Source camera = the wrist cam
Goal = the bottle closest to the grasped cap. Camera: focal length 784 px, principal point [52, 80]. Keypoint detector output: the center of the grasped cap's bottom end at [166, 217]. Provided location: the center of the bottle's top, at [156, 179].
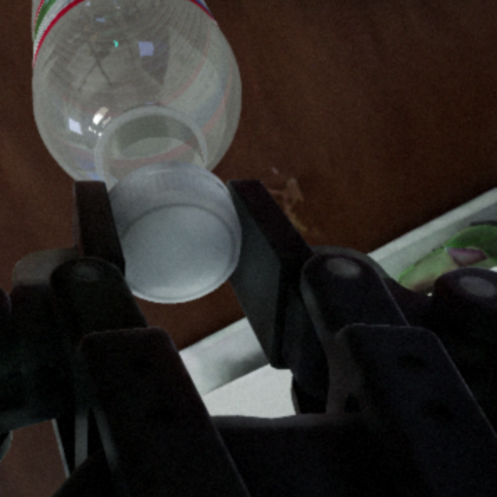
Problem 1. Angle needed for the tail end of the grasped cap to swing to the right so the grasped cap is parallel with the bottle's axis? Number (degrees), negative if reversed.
-1
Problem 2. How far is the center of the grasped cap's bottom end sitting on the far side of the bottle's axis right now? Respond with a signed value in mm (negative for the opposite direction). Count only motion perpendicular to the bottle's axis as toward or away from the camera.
-8.1
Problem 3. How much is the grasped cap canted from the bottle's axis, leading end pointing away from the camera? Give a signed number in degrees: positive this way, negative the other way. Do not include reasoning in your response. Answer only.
-1
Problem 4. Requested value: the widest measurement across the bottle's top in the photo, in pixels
100 px
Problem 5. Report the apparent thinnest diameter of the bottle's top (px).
83 px
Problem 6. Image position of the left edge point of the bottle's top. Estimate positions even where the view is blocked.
[108, 191]
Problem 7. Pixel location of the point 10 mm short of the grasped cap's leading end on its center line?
[173, 247]
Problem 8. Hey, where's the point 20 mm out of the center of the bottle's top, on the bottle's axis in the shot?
[168, 227]
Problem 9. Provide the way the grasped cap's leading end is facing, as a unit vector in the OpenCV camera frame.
[-0.03, -0.44, 0.90]
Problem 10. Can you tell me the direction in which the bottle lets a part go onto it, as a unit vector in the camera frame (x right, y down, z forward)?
[-0.01, -0.42, 0.91]
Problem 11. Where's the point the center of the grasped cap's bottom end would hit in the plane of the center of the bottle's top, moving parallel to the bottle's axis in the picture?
[149, 152]
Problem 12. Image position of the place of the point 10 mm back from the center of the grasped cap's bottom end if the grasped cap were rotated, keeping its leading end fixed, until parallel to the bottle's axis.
[173, 246]
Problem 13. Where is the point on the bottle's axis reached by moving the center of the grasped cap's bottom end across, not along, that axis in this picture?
[173, 247]
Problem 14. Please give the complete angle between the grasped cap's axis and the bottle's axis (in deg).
1°
